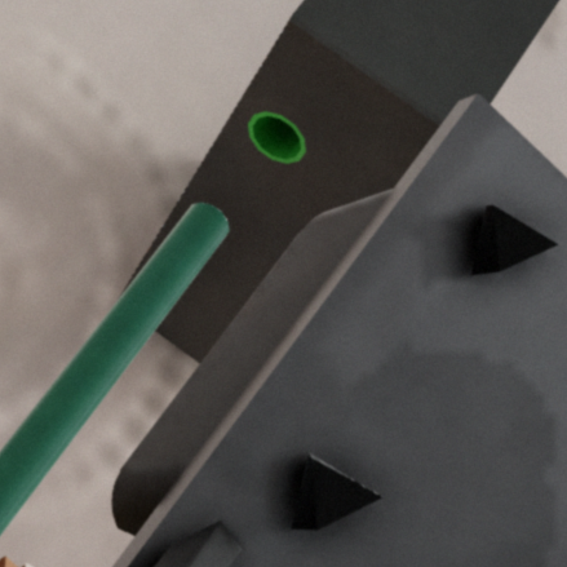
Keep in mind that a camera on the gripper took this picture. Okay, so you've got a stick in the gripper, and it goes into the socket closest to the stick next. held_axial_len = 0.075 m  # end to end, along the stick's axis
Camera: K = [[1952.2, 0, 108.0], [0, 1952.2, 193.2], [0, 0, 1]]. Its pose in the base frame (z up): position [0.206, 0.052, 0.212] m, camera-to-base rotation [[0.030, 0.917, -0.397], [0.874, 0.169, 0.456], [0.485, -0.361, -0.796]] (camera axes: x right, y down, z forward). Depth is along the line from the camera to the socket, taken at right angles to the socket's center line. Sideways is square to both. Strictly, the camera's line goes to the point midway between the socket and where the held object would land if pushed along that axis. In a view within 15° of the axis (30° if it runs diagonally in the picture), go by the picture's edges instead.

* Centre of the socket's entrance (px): [276, 137]
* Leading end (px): [210, 218]
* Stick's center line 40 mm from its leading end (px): [8, 482]
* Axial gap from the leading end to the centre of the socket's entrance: 16.9 mm
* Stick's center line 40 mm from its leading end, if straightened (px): [10, 480]
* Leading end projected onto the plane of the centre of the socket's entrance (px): [282, 124]

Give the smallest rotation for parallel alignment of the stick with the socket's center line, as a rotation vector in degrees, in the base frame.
[0, -1, 0]

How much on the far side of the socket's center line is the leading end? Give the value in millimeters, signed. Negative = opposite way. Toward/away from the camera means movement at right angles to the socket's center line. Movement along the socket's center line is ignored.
-2.4

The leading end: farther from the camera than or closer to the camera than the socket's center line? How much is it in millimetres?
Closer, 2.4 mm

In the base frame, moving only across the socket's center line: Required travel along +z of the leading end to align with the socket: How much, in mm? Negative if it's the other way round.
-2.3

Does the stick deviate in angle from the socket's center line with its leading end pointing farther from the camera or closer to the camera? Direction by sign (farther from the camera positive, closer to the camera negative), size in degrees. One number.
-1

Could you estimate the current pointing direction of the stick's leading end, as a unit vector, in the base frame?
[-0.79, 0.61, 0.01]
